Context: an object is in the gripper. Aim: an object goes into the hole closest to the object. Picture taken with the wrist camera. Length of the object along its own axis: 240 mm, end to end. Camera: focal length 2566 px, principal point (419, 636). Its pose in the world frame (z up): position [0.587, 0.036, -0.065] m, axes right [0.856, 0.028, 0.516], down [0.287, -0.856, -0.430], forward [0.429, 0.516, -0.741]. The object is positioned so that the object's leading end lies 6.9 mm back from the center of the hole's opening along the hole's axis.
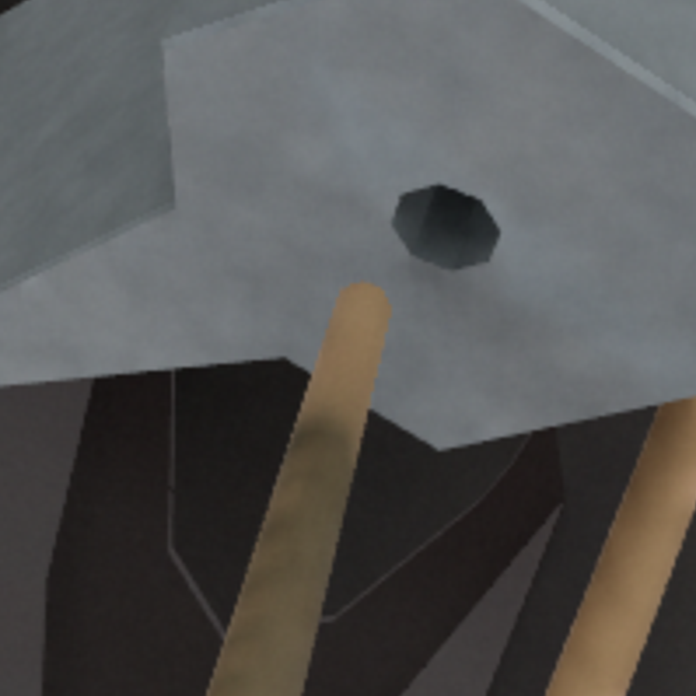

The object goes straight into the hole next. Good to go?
Not yet. Swing the object's back end 3° to the left and 13° further from the camera, pivoting on its leading end. Shift the object 2.9 mm to the right. Then push it straight in.

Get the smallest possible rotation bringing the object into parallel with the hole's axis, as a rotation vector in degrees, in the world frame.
[13, -3, 1]

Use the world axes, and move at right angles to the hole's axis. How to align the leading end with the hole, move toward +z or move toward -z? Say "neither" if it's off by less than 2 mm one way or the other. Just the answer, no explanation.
neither

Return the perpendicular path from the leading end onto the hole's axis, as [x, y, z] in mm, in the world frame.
[2.5, -0.6, 1.2]

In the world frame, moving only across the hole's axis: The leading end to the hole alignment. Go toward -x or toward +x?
+x

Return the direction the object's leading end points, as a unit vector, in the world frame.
[0.26, 0.94, -0.23]

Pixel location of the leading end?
(365, 297)

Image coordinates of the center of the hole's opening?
(445, 228)

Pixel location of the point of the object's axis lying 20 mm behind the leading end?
(305, 513)

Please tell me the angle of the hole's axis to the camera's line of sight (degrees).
44°

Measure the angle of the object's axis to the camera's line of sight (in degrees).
33°

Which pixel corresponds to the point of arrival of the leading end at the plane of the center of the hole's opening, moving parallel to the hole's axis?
(396, 214)

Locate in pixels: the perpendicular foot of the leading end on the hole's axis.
(416, 311)

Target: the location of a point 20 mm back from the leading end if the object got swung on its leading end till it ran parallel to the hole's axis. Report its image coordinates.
(265, 569)

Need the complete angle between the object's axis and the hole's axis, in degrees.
13°
